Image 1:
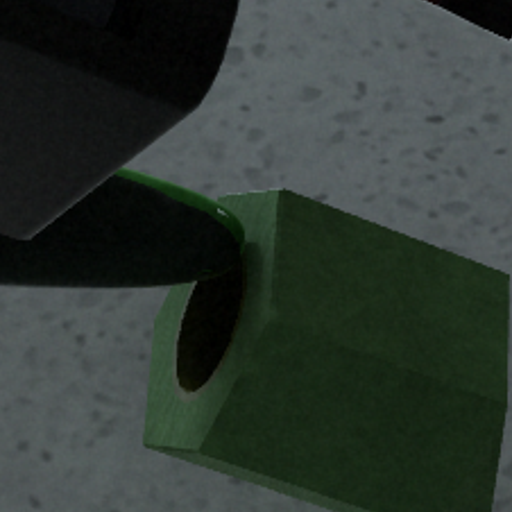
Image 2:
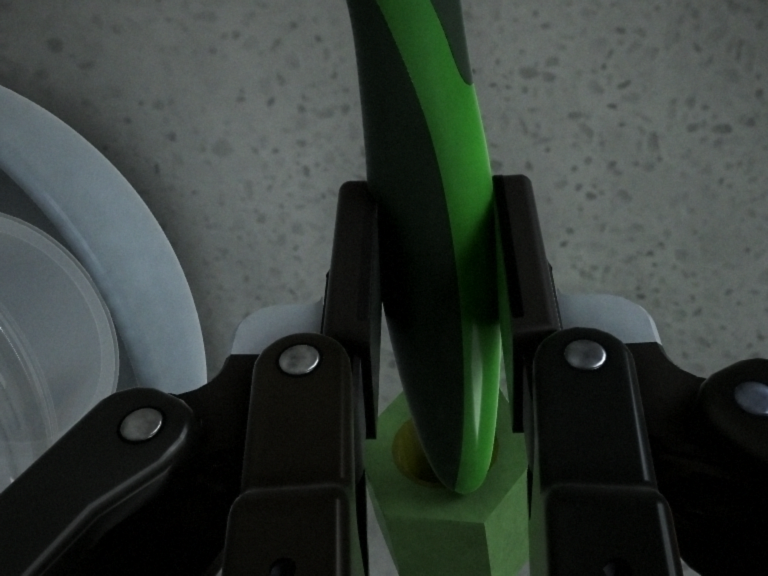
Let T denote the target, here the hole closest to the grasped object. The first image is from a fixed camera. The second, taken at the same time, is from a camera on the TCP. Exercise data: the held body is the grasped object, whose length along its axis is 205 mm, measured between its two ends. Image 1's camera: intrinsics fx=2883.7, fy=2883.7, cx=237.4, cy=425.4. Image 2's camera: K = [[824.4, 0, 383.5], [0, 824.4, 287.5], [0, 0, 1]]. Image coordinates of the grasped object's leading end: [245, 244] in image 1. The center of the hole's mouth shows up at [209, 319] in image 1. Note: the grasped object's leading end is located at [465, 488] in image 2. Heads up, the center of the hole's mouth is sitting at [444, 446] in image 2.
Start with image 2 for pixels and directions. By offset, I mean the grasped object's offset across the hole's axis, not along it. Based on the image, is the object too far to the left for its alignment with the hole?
No
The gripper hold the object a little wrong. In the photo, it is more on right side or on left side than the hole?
Right side
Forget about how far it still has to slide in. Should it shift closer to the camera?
No
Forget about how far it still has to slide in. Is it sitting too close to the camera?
Yes
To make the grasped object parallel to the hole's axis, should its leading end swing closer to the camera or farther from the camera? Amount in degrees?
16° farther
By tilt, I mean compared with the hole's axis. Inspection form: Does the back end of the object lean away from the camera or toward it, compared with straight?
The back end leans 16° away from the camera.
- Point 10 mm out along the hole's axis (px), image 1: [136, 293]
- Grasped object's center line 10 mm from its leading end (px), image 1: [164, 233]
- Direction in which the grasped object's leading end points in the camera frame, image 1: [0.98, 0.12, 0.17]
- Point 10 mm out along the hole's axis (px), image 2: [439, 416]
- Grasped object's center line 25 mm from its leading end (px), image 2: [451, 380]
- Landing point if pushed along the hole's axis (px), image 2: [465, 489]
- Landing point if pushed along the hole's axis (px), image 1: [248, 245]
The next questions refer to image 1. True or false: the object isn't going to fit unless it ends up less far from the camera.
False
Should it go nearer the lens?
No
